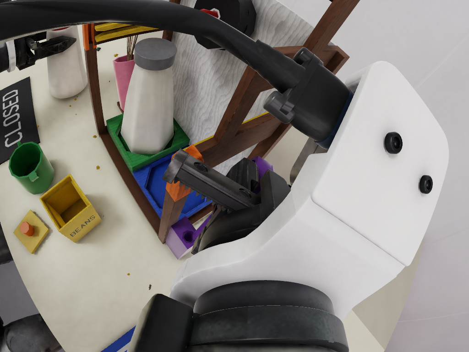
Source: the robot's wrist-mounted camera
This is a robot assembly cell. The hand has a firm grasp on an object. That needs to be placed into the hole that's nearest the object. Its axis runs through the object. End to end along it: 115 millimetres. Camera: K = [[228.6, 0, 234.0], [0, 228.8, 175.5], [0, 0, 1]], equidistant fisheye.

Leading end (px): (195, 237)
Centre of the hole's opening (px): (189, 236)
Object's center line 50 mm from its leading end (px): (218, 213)
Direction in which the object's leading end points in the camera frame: [-0.51, 0.61, 0.60]
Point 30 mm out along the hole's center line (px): (194, 229)
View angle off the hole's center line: 15.6°
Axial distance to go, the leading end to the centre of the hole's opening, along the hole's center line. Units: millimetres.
Unclear from this far: roughly 0 to 17 mm. A closer look would help.
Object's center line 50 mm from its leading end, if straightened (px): (207, 224)
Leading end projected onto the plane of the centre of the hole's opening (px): (195, 238)
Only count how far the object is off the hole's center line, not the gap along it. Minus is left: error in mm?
6 mm
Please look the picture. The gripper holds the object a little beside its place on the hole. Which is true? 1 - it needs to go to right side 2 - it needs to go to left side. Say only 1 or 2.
2
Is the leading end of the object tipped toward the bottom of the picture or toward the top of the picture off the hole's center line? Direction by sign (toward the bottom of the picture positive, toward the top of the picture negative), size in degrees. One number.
14.3
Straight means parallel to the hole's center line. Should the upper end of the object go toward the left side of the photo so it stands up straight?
Yes
